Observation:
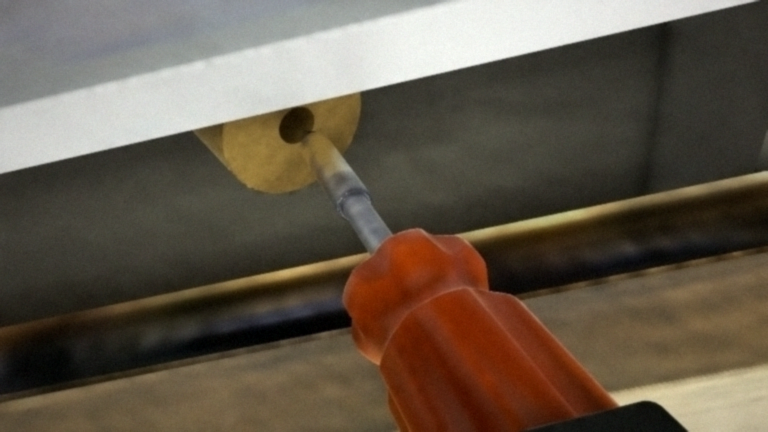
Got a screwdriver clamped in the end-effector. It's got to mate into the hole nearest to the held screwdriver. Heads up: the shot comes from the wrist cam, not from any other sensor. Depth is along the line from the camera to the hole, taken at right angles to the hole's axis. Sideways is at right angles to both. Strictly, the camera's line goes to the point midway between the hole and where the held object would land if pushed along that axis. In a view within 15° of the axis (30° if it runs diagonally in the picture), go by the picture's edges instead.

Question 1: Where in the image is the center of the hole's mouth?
(297, 125)
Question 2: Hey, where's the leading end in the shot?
(306, 134)
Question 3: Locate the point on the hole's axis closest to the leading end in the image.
(306, 133)
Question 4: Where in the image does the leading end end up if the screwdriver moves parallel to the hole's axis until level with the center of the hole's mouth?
(297, 126)
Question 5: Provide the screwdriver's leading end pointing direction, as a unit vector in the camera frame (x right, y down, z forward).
[-0.31, -0.41, 0.86]
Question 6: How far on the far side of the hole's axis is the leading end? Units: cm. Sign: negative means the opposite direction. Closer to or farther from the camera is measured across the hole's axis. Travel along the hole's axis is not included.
0.0
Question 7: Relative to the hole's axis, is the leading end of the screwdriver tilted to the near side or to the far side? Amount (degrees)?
far side, 21.9 degrees
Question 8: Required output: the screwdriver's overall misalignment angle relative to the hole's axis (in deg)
22.5 degrees
